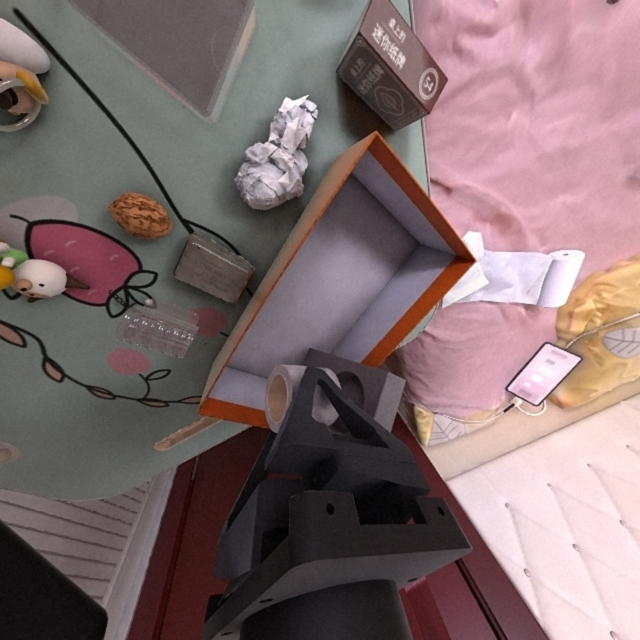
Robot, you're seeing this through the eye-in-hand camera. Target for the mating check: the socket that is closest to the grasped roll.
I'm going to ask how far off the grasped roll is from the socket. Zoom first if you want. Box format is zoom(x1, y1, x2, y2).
zoom(220, 350, 390, 520)
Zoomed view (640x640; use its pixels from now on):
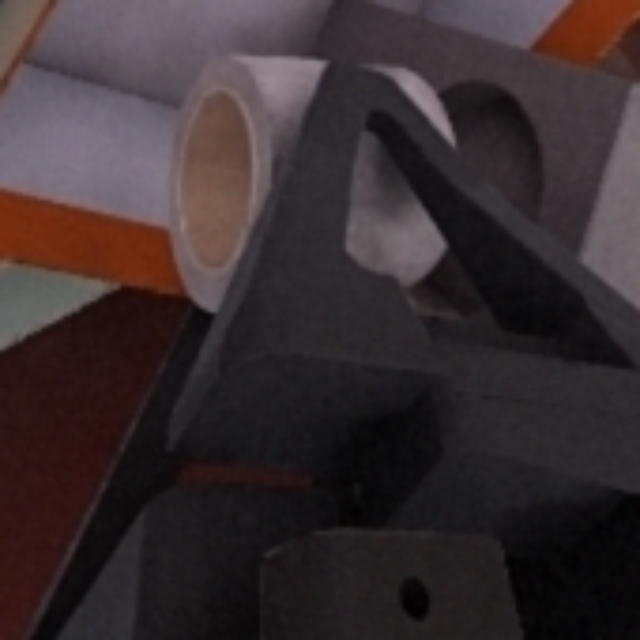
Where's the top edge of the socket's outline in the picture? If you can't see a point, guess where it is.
(482, 79)
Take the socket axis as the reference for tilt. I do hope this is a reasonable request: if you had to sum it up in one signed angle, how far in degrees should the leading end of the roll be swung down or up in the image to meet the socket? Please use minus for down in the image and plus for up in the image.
-14.1°
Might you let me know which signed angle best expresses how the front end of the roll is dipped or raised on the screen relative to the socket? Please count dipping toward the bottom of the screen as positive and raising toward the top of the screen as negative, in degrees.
-14.1°
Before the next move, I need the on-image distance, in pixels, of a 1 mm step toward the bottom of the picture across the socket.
4.6
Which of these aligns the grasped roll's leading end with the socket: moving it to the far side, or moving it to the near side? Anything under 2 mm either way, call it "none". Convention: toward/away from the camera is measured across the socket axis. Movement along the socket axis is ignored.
near side
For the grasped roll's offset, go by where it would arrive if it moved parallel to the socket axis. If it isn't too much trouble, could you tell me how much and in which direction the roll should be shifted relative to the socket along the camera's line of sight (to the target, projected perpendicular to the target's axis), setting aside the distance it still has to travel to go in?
3.3 mm toward the camera
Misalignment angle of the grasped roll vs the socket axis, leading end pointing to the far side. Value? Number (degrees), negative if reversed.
1.6
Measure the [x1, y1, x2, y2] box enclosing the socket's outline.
[385, 79, 543, 318]
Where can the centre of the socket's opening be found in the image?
(456, 190)
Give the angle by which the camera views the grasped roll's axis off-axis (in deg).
52.5 degrees
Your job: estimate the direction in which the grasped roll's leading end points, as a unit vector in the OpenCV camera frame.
[0.80, 0.19, 0.56]
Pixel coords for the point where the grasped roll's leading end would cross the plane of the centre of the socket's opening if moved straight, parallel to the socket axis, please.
(447, 188)
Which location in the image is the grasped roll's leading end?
(391, 171)
